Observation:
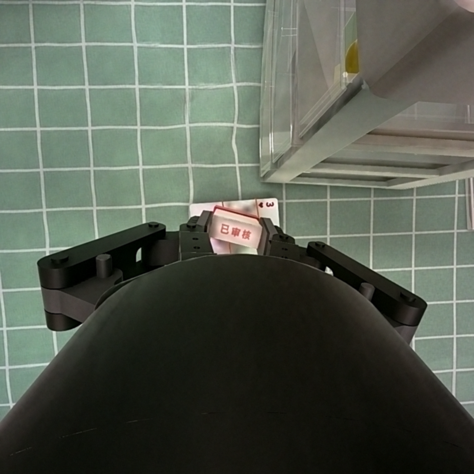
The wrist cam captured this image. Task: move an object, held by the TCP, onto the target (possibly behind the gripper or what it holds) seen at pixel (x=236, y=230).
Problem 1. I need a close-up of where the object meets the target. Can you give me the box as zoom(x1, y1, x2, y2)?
zoom(170, 140, 340, 310)
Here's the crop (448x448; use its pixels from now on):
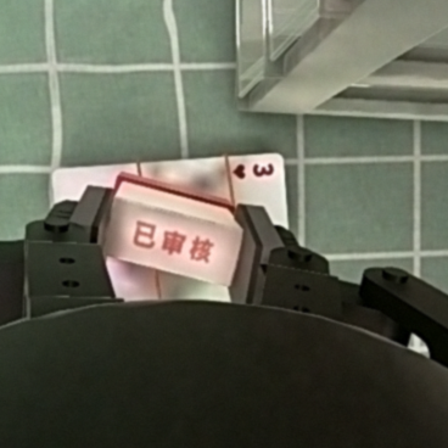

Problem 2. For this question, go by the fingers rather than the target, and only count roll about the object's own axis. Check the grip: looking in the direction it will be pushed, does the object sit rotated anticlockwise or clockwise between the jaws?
It sits rotated clockwise between the jaws.

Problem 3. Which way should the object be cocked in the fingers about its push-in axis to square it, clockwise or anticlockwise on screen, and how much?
anticlockwise, 8°

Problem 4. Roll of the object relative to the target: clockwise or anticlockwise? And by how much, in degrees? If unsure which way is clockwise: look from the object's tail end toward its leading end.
19° clockwise

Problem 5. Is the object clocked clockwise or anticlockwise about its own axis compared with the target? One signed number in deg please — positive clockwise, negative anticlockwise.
19

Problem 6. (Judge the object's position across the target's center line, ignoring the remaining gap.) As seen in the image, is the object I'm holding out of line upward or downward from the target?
upward

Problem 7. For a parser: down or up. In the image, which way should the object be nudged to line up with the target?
down

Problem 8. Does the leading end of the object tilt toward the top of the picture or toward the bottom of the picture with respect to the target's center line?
up

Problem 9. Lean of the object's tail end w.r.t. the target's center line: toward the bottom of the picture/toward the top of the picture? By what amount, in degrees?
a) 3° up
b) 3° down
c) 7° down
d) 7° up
c

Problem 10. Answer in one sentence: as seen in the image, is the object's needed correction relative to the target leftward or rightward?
Its needed correction is rightward.

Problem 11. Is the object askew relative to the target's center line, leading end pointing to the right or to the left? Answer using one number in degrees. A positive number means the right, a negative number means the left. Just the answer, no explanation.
1

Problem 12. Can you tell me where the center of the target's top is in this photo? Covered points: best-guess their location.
[174, 237]

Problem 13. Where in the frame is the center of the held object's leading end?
[168, 210]

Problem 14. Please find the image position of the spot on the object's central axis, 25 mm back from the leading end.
[169, 220]

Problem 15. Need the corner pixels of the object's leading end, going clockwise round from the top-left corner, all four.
[120, 170], [228, 199], [214, 249], [107, 221]

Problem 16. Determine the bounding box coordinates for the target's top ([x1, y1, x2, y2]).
[50, 148, 294, 325]

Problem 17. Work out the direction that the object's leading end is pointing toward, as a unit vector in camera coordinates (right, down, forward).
[-0.03, -0.19, 0.98]

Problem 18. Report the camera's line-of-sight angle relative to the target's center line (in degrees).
4

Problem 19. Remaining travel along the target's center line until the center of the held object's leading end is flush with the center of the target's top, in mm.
Hard to tell when looking along the axis: about 12 to 37 mm. A side view would settle it.

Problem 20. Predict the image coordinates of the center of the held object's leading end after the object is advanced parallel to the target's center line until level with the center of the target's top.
[166, 210]

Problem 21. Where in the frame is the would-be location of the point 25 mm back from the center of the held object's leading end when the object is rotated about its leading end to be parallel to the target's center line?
[171, 210]
